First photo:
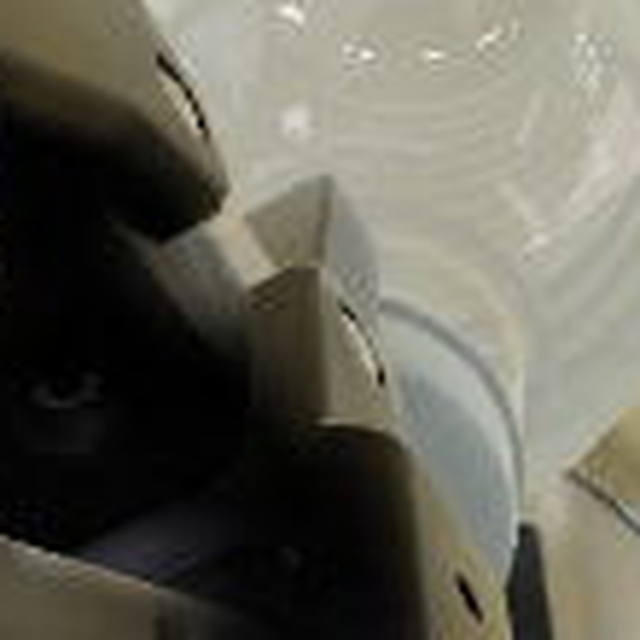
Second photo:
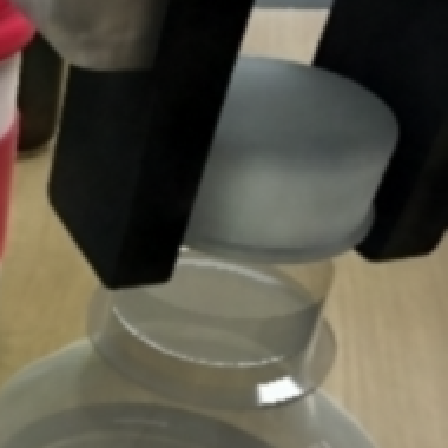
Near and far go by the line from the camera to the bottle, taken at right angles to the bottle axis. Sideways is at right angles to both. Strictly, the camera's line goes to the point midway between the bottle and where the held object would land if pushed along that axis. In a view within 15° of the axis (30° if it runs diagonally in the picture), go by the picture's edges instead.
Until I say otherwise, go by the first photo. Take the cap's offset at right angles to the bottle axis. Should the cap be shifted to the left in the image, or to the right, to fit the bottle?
It should be shifted to the right.
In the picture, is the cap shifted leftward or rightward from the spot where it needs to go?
It's shifted leftward.
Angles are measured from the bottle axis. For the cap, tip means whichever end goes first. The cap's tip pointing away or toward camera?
away
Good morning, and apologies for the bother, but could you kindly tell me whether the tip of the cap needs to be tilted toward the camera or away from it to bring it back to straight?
Toward
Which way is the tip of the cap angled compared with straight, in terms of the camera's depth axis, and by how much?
Away from the camera, 5°
